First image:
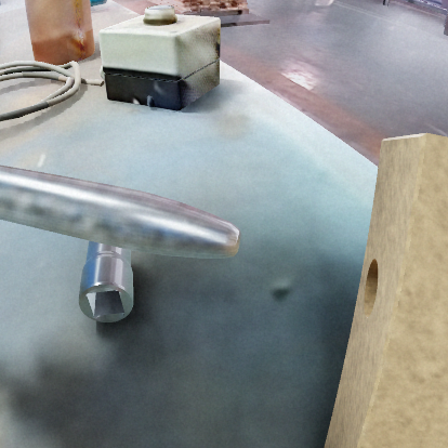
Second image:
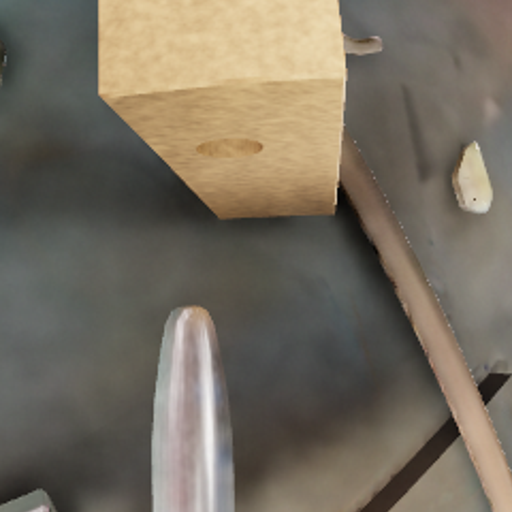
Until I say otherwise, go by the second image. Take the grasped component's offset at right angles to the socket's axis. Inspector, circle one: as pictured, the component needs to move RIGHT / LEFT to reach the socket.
Right

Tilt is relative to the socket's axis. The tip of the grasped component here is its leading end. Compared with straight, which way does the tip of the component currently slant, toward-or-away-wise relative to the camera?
Away from the camera

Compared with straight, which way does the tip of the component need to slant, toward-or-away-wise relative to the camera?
Toward the camera

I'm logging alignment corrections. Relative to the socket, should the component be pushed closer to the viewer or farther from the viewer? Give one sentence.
It should be pushed farther from the viewer.

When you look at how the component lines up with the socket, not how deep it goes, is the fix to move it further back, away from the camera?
Yes

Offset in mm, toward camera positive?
3.0 mm
